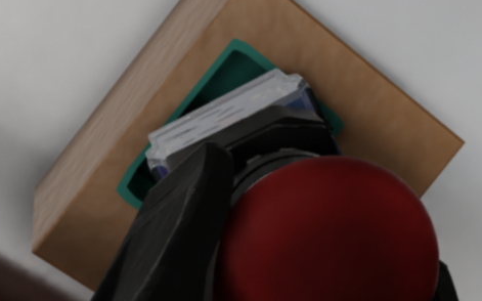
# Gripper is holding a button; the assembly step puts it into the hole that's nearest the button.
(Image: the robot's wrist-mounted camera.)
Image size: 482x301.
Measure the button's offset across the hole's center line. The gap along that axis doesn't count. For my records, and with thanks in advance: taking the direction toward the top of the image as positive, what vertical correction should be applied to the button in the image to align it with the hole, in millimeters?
-1 mm
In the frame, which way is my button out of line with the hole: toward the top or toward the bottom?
top
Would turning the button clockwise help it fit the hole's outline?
No.
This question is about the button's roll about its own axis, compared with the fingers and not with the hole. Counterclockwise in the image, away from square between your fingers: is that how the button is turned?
No
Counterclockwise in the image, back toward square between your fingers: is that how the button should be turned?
Yes
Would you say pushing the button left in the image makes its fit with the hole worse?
No
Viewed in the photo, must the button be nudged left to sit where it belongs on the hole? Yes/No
Yes
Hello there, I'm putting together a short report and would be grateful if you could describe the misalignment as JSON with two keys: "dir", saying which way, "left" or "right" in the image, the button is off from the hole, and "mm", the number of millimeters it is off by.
{"dir": "right", "mm": 1}
